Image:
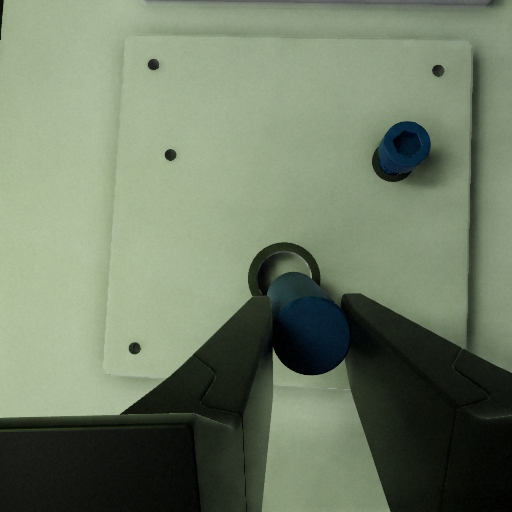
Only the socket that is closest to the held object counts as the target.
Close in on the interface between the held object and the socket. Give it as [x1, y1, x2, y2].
[210, 200, 380, 370]
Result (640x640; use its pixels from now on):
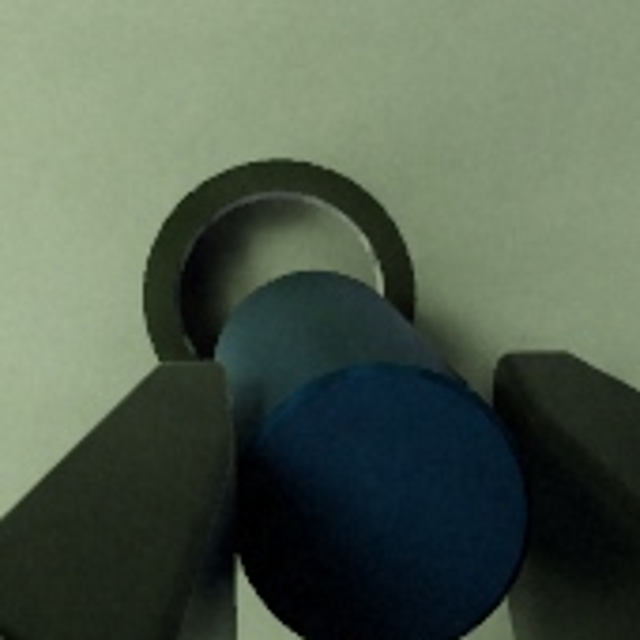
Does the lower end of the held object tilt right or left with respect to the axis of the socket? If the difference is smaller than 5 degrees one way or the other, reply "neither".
neither
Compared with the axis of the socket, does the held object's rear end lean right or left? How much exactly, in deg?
3 degrees right
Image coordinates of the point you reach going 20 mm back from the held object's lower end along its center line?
(335, 415)
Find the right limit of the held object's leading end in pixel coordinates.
(414, 369)
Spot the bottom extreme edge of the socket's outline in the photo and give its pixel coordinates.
(279, 401)
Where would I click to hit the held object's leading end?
(314, 369)
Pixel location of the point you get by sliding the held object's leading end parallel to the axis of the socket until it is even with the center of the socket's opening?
(313, 369)
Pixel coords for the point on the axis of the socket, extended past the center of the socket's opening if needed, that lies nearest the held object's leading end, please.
(278, 294)
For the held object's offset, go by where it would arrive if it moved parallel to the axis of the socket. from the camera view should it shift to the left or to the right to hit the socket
to the left
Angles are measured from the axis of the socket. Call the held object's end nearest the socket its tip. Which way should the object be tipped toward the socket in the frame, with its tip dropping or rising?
dropping
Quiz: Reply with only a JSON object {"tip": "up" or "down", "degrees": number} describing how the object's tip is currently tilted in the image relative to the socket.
{"tip": "up", "degrees": 8}
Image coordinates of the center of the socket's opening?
(278, 295)
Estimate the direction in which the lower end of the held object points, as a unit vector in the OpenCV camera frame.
[0.00, -0.07, 1.00]
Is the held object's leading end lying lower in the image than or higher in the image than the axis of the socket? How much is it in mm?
6.0 mm lower
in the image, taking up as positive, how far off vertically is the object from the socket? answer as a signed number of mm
-6.0 mm
